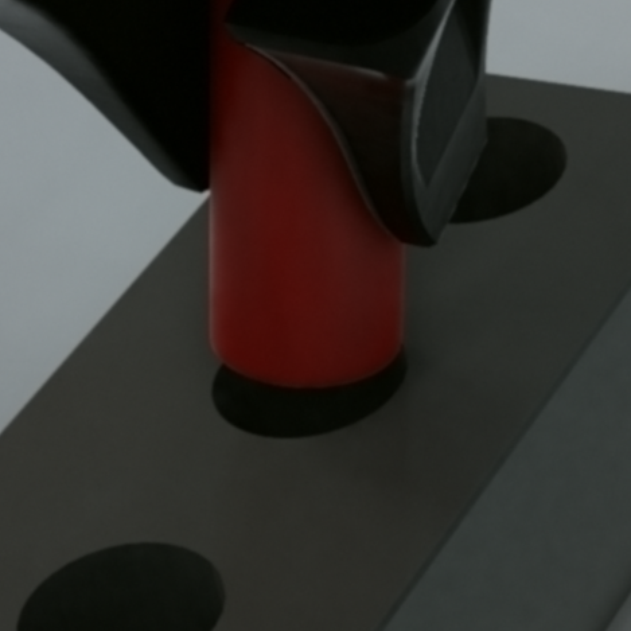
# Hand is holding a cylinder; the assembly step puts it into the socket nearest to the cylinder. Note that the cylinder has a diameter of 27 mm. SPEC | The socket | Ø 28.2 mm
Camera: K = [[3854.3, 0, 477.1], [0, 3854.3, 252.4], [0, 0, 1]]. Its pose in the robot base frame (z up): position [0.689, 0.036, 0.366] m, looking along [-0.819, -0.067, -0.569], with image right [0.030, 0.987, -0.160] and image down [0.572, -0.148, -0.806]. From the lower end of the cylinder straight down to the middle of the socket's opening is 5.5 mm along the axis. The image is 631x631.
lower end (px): (306, 344)
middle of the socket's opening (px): (309, 375)
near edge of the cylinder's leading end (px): (319, 391)
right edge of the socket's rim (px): (406, 352)
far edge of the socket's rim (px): (296, 319)
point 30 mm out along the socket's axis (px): (269, 203)
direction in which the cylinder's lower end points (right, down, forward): [-0.03, 0.89, 0.45]
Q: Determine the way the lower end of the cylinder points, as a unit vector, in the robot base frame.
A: [0.14, -0.19, -0.97]
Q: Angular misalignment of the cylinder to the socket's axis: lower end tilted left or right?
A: left
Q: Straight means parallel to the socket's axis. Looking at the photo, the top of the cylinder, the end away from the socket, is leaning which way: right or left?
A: right
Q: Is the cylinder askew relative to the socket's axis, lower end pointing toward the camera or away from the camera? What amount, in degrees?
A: toward, 6.5°
